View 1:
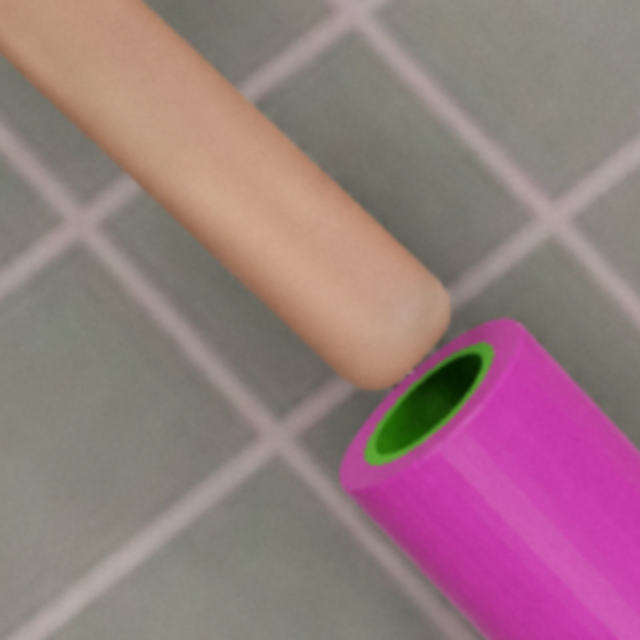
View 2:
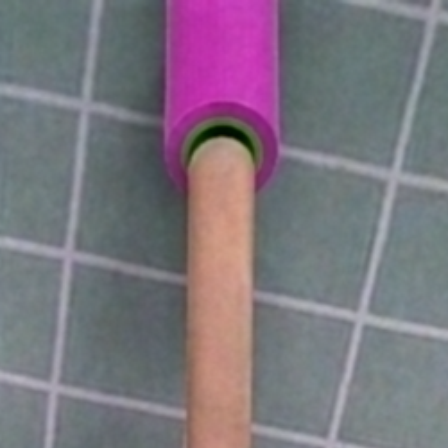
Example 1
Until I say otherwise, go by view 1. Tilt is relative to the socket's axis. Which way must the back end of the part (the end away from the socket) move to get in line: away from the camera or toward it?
Toward it
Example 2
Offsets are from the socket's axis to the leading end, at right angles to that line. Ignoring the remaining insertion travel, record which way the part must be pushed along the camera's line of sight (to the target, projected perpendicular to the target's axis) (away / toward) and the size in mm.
Away, 6.8 mm
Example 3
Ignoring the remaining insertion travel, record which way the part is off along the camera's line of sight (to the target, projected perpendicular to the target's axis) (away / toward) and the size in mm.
Toward, 6.8 mm
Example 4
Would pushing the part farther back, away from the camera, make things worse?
No
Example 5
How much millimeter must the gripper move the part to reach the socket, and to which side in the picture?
2.9 mm to the left
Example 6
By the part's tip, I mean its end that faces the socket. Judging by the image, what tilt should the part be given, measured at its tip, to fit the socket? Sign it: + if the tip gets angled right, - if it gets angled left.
-3°
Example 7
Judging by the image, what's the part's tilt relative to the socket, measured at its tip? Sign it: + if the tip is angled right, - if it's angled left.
3°
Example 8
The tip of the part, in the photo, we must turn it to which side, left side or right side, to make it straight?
left
